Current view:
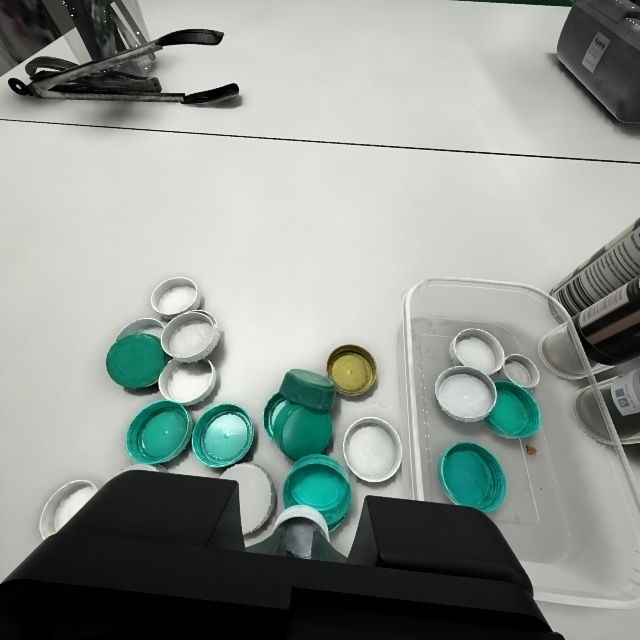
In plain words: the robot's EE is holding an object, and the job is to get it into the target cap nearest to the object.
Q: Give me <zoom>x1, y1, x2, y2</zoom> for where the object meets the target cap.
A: <zoom>220, 430, 400, 610</zoom>
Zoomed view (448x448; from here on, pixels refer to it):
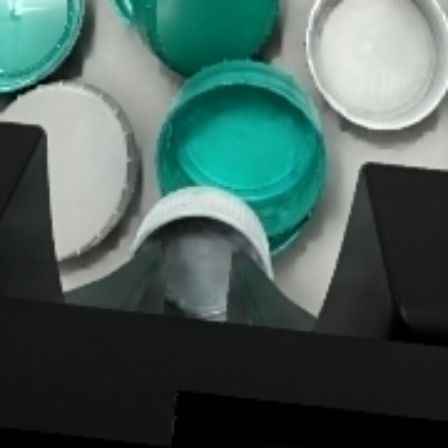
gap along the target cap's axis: 27.3 mm
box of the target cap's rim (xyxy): [159, 85, 322, 239]
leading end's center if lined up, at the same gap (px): (230, 265)
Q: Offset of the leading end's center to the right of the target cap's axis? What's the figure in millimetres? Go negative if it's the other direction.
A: -5.8
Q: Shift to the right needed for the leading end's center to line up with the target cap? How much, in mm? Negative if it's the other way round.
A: 5.8
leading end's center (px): (202, 248)
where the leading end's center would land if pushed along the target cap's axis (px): (217, 149)
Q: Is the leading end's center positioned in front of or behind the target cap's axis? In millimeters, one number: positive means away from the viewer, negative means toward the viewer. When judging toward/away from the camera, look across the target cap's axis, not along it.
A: -2.7
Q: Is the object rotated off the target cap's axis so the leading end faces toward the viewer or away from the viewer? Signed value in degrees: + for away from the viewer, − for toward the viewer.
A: 8
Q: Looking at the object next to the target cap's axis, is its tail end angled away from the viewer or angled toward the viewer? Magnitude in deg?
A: 8 degrees toward
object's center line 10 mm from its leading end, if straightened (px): (196, 295)
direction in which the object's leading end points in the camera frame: [0.04, 0.02, 1.00]
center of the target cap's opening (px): (240, 163)
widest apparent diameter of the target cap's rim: 164 px
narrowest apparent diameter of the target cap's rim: 150 px
